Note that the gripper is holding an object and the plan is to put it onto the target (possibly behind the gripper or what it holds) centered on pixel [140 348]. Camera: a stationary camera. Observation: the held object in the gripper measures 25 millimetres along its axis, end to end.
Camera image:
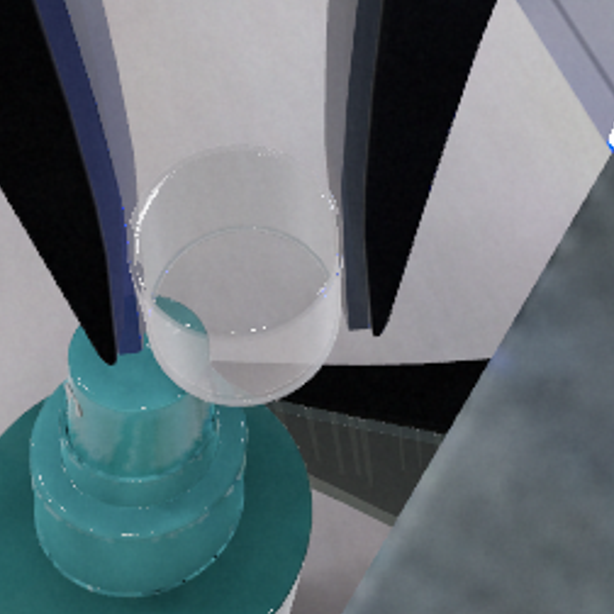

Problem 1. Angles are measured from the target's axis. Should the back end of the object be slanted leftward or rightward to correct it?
It should be slanted rightward.
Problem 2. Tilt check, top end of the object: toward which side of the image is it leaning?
Left
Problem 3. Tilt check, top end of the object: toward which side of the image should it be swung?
Right
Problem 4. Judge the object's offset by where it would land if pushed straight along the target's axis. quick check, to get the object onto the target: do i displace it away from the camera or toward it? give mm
toward the camera, 2.9 mm
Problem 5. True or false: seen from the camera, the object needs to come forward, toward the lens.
True
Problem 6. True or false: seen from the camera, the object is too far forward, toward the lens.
False
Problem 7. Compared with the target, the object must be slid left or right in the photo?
Left
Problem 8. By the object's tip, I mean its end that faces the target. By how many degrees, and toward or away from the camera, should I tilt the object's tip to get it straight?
15 degrees, toward the camera.
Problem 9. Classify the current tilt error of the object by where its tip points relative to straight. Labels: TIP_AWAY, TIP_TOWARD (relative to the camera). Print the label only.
TIP_AWAY
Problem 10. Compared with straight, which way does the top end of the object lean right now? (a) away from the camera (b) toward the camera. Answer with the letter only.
b
